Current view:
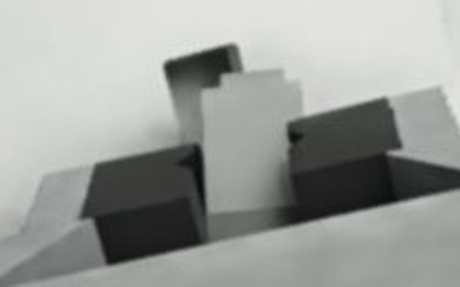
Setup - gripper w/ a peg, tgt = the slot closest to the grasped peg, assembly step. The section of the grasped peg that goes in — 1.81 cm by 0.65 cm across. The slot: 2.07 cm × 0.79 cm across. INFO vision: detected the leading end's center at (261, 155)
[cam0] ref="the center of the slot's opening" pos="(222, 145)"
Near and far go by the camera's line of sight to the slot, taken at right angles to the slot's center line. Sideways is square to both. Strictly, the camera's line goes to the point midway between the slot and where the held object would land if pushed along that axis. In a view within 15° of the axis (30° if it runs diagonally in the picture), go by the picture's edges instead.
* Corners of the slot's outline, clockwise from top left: (161, 62), (237, 42), (279, 223), (207, 243)
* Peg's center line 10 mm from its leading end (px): (262, 192)
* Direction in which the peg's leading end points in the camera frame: [0.00, -0.35, 0.94]
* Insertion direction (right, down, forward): [-0.19, -0.34, 0.92]
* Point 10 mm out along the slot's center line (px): (239, 178)
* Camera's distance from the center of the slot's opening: 15.5 cm
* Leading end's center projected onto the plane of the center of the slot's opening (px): (255, 145)
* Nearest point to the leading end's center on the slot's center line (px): (227, 155)
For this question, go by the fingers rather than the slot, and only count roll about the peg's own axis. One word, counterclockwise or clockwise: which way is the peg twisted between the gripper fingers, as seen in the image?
clockwise
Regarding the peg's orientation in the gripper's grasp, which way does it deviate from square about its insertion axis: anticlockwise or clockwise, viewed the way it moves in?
Clockwise
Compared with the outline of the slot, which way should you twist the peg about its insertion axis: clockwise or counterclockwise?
Twist it counterclockwise.
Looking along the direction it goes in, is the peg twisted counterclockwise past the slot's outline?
No.
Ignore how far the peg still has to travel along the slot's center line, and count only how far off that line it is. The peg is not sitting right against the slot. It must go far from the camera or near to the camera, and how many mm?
Near to the camera, by 1.8 mm.
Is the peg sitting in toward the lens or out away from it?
out
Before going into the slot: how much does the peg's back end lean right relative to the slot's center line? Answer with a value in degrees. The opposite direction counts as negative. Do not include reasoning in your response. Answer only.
-10
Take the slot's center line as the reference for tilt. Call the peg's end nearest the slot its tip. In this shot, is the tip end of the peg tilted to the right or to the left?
It's tilted to the right.
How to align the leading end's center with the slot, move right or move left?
Left
